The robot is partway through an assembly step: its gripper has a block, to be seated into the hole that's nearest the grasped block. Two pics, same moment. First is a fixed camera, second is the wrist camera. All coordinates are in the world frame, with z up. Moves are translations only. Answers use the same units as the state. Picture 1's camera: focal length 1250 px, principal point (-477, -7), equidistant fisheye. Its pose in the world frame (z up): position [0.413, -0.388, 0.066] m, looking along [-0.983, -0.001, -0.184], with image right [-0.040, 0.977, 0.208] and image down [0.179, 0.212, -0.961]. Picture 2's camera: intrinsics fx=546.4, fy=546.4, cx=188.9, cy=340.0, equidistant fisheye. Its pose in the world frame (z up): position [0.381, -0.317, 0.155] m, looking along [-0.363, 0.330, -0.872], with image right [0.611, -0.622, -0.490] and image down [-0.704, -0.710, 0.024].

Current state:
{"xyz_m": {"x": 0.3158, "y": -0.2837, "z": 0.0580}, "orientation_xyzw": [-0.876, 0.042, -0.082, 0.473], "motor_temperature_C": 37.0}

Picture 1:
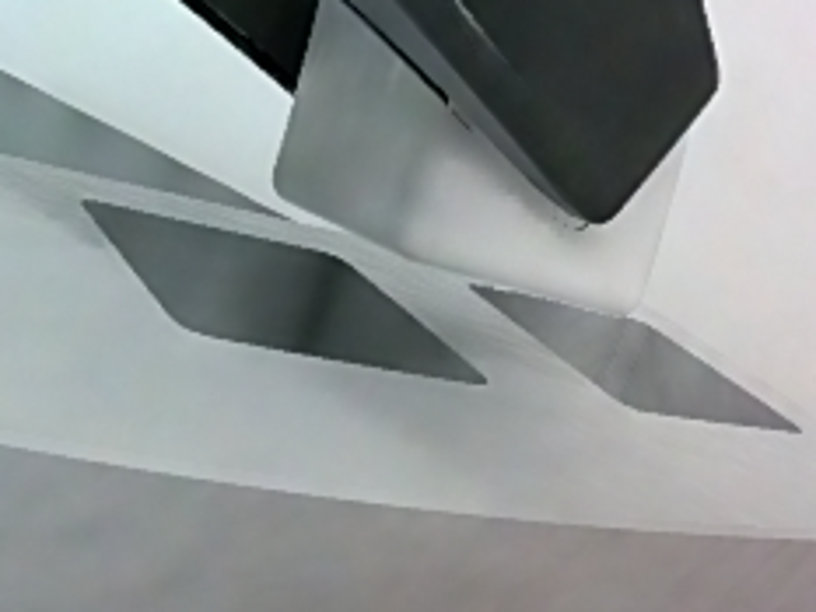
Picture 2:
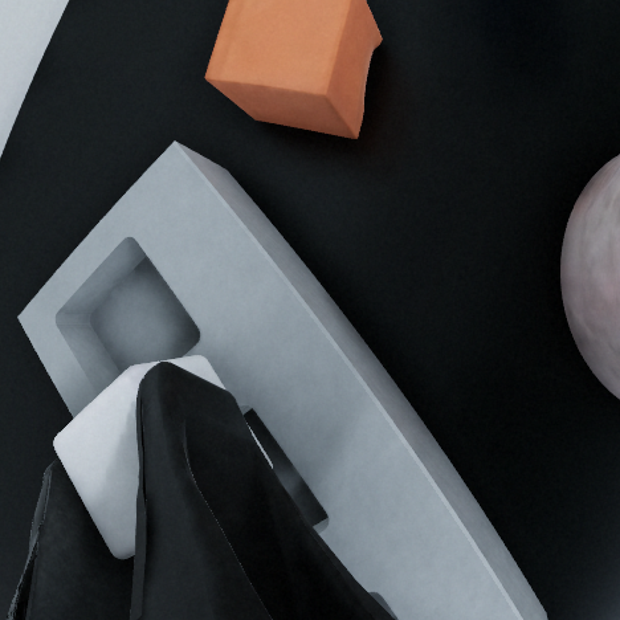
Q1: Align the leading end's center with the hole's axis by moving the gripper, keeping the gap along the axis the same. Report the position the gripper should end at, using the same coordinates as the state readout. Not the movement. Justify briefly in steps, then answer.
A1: Now at {"x": 0.3158, "y": -0.2837, "z": 0.0580}
Move by {"x": -0.0061, "y": -0.0161, "z": 0.0000}
x: 0.3158 - 0.0061 = 0.3097
y: -0.2837 - 0.0161 = -0.2998
z: 0.0580 + 0.0000 = 0.0580
=> {"x": 0.3097, "y": -0.2998, "z": 0.0580}
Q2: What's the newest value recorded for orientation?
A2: [-0.876, 0.042, -0.082, 0.473]
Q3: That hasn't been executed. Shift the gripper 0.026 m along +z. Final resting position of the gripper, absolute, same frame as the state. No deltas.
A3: {"x": 0.3158, "y": -0.2837, "z": 0.0840}
